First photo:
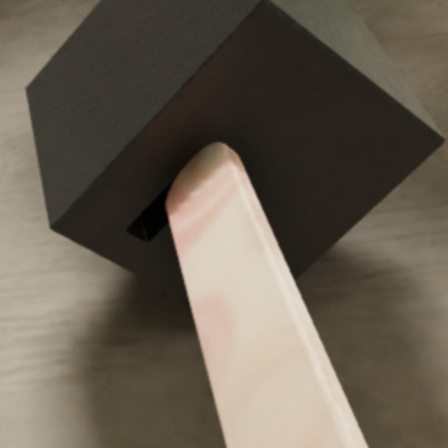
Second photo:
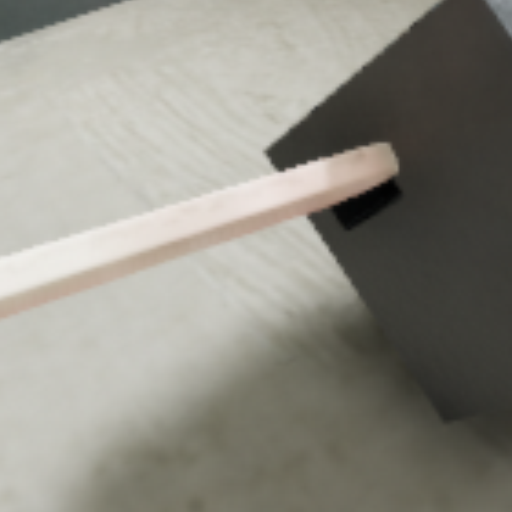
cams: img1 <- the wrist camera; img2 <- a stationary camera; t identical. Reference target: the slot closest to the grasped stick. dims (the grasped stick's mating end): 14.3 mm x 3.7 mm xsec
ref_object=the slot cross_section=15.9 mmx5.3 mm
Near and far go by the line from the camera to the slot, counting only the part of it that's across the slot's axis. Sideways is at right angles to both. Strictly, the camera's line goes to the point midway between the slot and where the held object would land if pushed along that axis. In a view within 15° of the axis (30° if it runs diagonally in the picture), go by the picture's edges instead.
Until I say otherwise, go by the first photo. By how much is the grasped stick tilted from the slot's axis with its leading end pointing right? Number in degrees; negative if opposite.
1

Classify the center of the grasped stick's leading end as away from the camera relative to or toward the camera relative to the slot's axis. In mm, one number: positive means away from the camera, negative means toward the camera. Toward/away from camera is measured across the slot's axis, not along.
-7.1

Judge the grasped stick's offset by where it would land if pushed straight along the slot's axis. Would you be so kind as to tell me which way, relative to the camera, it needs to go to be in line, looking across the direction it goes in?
Away from the camera

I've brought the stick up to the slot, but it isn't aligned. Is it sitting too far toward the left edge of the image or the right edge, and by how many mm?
The right edge, 6.9 mm

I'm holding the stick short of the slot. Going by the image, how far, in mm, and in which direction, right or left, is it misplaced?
6.9 mm, right

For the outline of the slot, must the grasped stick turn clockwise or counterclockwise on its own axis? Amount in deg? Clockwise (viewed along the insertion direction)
Counterclockwise, 2°

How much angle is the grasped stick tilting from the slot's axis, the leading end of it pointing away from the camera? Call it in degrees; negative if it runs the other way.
14

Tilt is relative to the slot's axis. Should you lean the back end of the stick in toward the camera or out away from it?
away
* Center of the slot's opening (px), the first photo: (166, 206)
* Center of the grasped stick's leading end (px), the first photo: (197, 167)
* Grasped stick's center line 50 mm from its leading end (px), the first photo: (250, 327)
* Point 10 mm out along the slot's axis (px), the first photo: (177, 243)
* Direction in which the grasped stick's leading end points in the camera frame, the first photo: [-0.13, -0.44, 0.89]
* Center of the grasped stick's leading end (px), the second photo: (380, 166)
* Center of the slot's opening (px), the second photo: (362, 198)
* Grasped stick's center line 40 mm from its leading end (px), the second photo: (93, 260)
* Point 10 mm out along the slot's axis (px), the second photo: (308, 236)
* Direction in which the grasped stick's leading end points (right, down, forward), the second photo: [0.78, -0.20, 0.60]
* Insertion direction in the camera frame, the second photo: [0.73, -0.43, 0.54]
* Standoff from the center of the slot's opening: 1.7 mm
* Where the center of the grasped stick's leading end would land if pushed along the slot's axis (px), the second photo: (390, 160)
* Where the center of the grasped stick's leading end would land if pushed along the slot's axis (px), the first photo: (194, 161)

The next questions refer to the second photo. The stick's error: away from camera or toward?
Toward the camera.
